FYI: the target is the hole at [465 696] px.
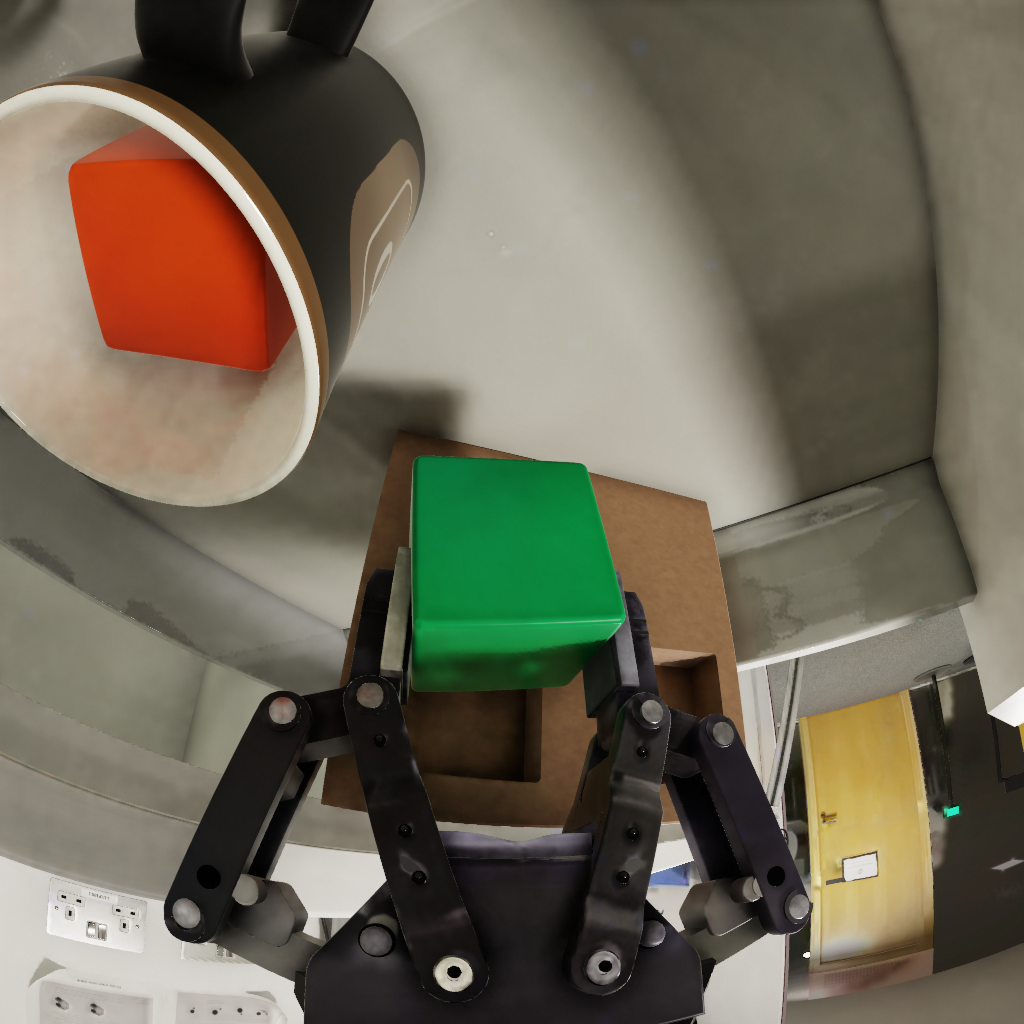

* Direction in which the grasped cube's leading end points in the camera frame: [-0.18, 0.60, 0.78]

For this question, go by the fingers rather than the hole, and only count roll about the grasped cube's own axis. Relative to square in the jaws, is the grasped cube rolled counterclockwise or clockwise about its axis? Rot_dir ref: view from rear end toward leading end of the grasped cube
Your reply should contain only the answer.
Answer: Counterclockwise

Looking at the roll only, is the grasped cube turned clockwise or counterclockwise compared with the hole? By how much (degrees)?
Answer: Counterclockwise, 9°

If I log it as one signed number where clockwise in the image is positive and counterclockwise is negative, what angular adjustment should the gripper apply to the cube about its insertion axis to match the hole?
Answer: 9°
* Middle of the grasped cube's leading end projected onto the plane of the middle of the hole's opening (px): (481, 623)

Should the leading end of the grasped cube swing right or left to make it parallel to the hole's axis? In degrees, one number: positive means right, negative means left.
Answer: -6

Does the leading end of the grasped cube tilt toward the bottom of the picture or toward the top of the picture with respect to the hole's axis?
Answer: Down

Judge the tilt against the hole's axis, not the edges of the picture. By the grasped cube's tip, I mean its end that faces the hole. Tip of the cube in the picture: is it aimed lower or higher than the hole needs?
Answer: lower
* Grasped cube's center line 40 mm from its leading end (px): (505, 552)
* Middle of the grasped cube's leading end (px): (484, 619)

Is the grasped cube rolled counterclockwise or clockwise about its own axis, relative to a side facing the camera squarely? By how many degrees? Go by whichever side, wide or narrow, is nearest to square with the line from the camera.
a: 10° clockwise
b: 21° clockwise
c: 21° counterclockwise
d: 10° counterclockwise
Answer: c
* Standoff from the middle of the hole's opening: 4 mm

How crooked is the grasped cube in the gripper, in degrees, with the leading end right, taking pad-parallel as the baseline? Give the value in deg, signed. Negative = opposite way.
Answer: 0

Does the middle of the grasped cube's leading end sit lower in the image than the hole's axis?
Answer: No
